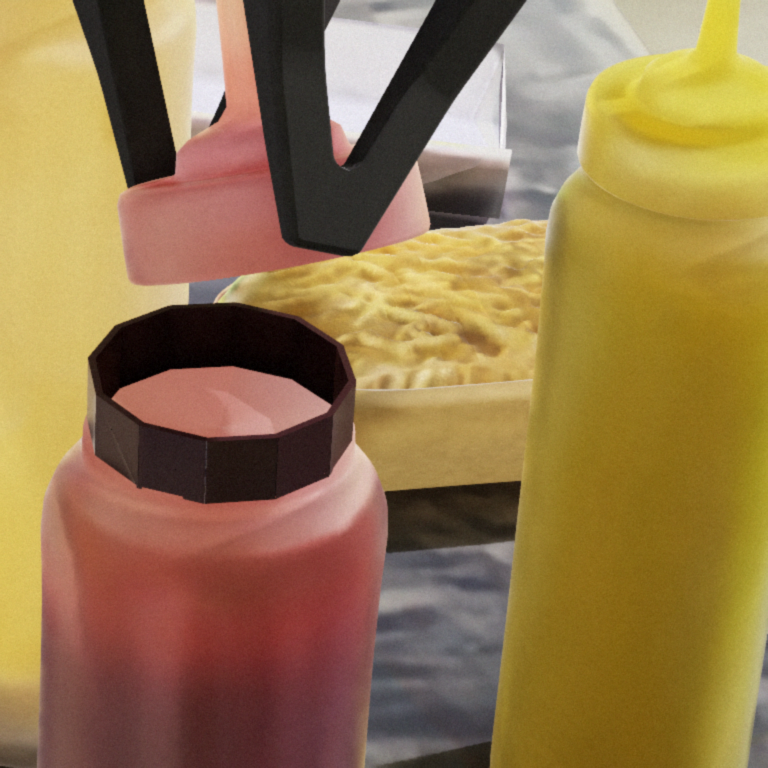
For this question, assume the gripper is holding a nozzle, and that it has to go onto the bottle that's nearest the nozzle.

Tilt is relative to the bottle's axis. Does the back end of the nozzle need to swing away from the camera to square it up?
No

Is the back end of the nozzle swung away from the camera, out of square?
Yes

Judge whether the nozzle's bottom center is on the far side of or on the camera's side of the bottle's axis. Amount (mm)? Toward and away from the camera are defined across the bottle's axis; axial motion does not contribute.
5.4 mm to the far side

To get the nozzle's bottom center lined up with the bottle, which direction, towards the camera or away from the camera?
towards

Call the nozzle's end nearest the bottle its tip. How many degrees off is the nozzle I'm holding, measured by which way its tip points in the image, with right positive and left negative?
13°

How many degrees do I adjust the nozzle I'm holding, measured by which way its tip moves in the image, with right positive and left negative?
-13°
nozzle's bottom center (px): [280, 257]
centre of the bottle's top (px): [220, 368]
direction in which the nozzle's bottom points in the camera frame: [0.16, 0.97, 0.16]
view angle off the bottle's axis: 59°
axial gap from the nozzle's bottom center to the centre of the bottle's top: 21.4 mm
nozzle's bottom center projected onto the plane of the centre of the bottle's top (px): [274, 356]
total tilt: 26°
